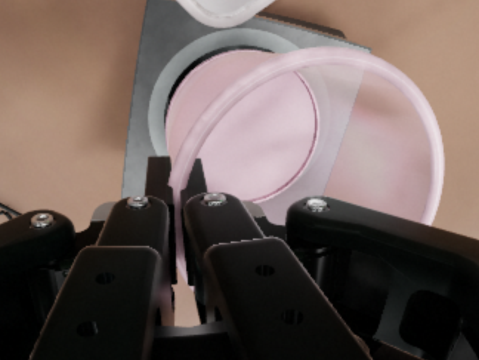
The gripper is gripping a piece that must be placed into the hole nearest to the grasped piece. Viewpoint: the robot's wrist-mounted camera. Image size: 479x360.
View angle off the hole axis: 20.5°
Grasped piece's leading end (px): (244, 129)
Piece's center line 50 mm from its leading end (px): (276, 159)
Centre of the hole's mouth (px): (241, 122)
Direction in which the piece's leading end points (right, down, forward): [-0.22, -0.31, 0.93]
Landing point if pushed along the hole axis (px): (242, 122)
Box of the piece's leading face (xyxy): [165, 49, 316, 202]
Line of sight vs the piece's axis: 19.9°
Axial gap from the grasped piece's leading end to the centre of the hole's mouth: 10.6 mm
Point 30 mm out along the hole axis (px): (247, 143)

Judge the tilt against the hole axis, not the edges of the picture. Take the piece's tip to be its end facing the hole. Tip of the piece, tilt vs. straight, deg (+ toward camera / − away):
-4.6°

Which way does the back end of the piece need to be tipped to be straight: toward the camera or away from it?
The back end needs to be tipped away from the camera.

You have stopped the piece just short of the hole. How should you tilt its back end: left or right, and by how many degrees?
Left, 10.1°
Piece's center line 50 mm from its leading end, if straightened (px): (257, 174)

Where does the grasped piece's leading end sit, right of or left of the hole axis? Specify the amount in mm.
Right, 0.8 mm
